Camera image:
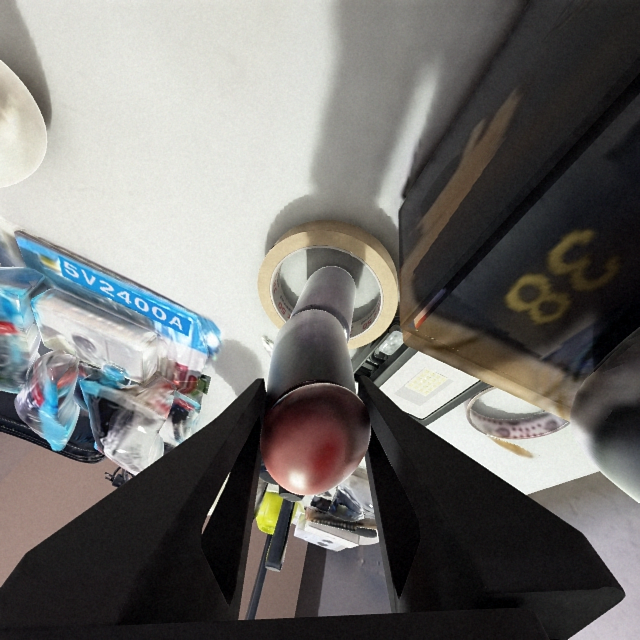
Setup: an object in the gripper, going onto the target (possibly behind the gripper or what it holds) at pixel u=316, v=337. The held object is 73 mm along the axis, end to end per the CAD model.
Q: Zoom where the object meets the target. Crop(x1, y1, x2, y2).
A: crop(150, 240, 480, 570)
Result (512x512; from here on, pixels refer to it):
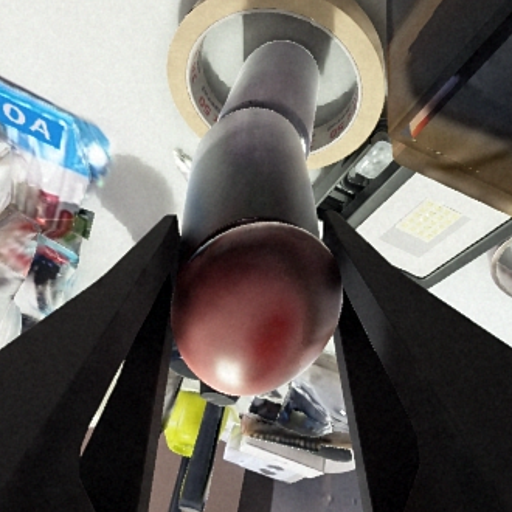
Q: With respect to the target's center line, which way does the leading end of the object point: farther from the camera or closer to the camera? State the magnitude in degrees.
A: farther, 19.5°
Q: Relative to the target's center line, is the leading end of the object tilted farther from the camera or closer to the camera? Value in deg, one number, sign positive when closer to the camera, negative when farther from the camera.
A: -19.5
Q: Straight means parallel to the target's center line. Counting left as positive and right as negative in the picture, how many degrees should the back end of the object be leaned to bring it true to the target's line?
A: 9.0°
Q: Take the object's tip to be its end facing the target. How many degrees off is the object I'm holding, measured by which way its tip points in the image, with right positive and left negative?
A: -9.0°
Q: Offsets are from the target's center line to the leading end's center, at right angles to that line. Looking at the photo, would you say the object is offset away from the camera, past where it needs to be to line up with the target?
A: No
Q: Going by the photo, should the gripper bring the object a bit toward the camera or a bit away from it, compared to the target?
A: A bit away from the camera, 5 mm.
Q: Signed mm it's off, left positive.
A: 2 mm
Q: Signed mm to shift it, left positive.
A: -2 mm
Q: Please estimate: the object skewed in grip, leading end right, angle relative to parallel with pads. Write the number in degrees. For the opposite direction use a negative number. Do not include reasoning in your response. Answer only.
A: -1.1
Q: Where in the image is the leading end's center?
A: [246, 172]
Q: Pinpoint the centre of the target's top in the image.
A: [258, 151]
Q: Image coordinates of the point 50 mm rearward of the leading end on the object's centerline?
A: [249, 267]
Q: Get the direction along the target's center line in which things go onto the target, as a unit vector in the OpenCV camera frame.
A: [0.19, -0.61, 0.77]
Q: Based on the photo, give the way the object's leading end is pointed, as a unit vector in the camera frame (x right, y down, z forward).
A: [-0.05, -0.37, 0.93]
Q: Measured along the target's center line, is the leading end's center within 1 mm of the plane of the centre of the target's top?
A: no
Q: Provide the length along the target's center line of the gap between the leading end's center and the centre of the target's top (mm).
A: 17 mm
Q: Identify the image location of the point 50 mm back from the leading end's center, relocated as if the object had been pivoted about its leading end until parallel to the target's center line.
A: [205, 302]
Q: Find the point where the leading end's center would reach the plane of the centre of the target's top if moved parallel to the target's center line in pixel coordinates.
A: [256, 140]
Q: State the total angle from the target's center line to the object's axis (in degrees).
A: 21.4°
